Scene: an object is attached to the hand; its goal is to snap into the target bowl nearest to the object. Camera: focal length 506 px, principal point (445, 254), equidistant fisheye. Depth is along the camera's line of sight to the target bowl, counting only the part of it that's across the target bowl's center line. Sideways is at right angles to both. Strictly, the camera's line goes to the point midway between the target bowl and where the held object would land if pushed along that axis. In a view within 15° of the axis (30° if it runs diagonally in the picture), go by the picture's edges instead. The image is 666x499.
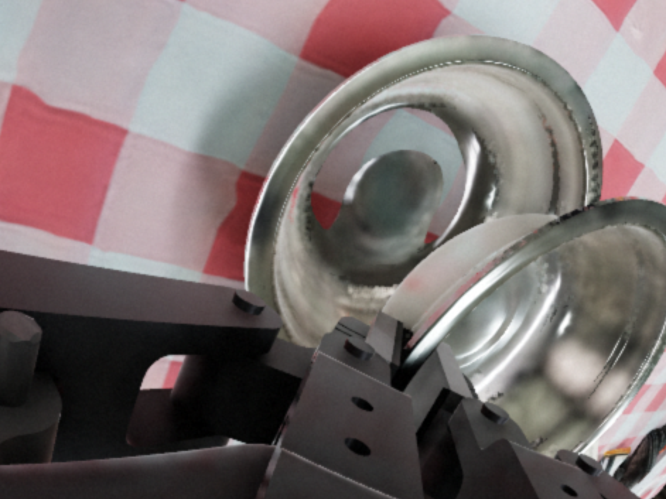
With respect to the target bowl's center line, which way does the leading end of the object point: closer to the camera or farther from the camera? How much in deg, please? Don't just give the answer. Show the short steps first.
If it were straight, the object would be seen about 52° from end-on
It's seen about 54° from end-on
Its rear end leans 54 - 52 = 2° farther from the camera, so its leading end points closer to the camera
Answer: closer, 2°

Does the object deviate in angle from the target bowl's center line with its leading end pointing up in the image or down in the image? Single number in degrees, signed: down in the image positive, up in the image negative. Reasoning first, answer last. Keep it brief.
Leading end at (468, 318)
30 mm back along its center line: (521, 372)
If it were straight, that would be at (521, 371)
The difference has a component of 0.6 px down in the image
At about 3.17 px/mm, that's 0.6 / 3.17 = 0.2 mm
Its rear end leans asin(0.2 / 30) = 0° that way
Answer: 0

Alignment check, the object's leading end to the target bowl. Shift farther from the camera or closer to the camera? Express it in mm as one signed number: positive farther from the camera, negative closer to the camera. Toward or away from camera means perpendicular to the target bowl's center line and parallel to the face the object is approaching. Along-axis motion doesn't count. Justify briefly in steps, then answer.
Leading end at (468, 318), target bowl at (453, 249)
Gap along the axis ≈ 4.1 mm
Pushed straight in, it lands at (462, 311)
Its miss has a component of 49.4 px farther from the camera
Scale that way ≈ 1.96 px/mm
Offset = 49.4 / 1.96 = 25.2 mm
Answer: -25.2

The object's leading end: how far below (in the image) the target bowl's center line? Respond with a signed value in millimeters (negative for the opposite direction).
13.2
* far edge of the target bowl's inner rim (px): (524, 323)
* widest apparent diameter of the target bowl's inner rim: 370 px
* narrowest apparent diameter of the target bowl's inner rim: 270 px
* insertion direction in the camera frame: [-0.52, -0.48, 0.70]
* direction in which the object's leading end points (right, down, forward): [-0.53, -0.50, 0.69]
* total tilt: 1°
